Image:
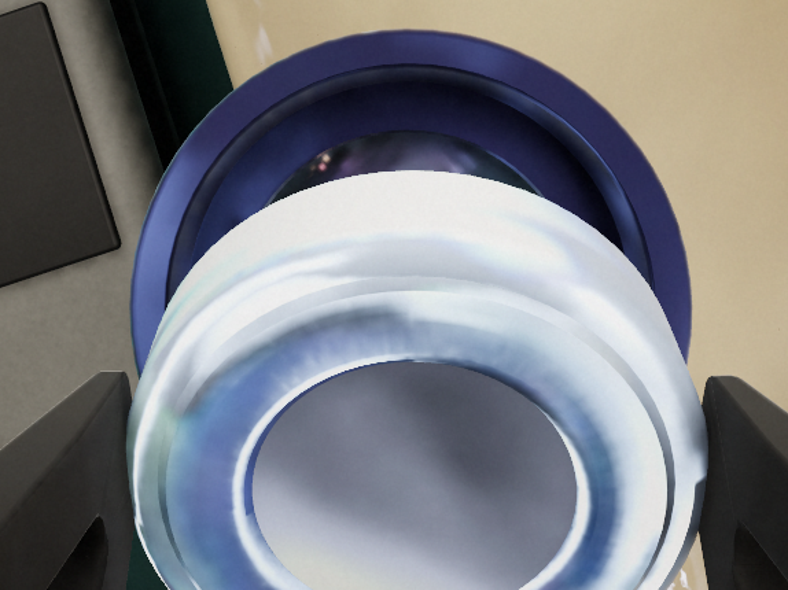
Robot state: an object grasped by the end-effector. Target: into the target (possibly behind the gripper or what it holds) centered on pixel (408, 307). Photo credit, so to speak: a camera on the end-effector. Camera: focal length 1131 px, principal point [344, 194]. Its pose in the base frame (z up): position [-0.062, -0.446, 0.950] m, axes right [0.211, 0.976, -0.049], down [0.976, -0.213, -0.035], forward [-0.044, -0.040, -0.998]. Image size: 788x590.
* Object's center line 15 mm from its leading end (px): [413, 502]
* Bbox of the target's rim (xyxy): [166, 66, 652, 549]
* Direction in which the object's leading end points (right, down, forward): [0.04, -0.42, 0.90]
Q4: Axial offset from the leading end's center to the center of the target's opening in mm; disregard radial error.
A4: Hard to tell when looking along the axis: about 5 to 21 mm. A side view would help.
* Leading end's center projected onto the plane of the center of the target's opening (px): [410, 393]
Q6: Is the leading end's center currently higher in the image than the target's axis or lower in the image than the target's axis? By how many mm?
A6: Lower, 10.8 mm
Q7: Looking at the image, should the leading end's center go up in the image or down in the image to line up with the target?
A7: Up
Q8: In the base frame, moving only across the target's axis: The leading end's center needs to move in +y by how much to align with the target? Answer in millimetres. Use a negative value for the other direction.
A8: 2.0
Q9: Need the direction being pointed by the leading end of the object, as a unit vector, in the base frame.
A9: [-0.45, 0.09, -0.89]
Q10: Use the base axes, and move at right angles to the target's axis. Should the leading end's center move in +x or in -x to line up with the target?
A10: -x
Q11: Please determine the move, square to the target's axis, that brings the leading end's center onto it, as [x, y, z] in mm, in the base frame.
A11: [-10.6, 2.0, 0.0]
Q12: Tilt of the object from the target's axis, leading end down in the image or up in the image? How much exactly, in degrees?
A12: Up, 27.1 degrees
